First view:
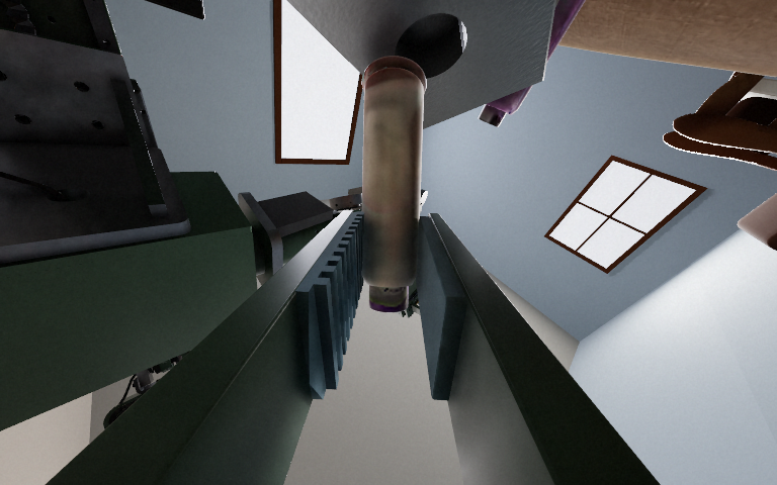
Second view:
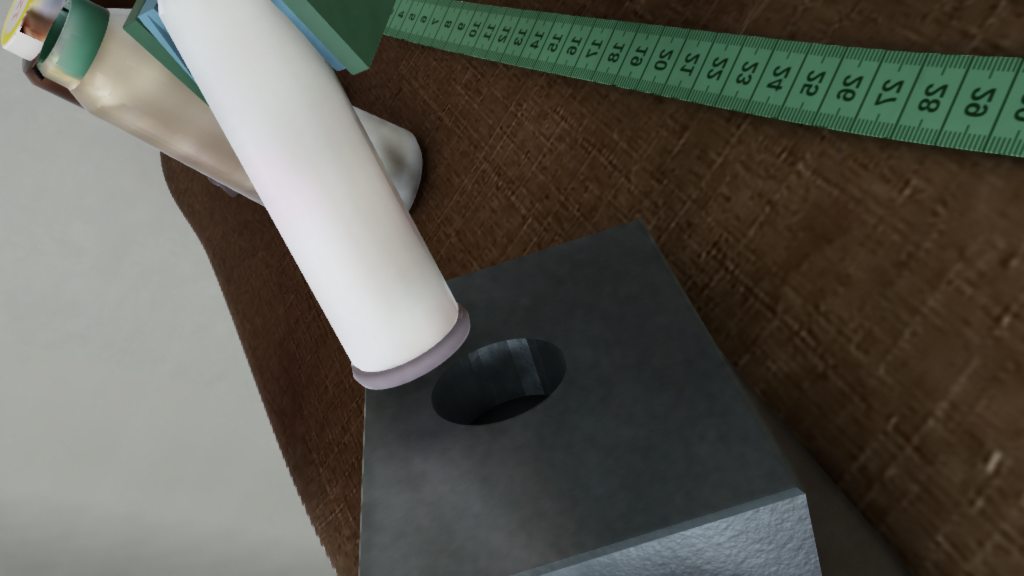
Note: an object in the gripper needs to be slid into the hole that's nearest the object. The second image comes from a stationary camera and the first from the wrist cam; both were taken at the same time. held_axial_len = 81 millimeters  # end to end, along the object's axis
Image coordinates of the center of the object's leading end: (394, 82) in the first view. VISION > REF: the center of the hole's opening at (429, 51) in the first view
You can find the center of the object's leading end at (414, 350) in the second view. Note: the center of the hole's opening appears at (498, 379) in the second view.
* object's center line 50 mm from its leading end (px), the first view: (390, 219)
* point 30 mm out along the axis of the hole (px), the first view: (441, 134)
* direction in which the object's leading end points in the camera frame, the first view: [0.03, -1.00, 0.02]
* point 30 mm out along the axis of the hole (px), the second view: (445, 232)
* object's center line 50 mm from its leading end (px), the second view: (272, 99)
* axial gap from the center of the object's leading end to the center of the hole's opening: 8 mm
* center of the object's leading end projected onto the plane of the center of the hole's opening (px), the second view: (428, 385)
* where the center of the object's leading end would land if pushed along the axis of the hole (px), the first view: (391, 61)
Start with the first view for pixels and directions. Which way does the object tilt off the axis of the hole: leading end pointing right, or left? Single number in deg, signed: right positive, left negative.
9
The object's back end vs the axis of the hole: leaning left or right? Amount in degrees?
left, 9°
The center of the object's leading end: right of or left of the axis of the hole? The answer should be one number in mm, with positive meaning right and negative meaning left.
-14
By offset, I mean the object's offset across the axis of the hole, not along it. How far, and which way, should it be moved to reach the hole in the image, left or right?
14 mm right
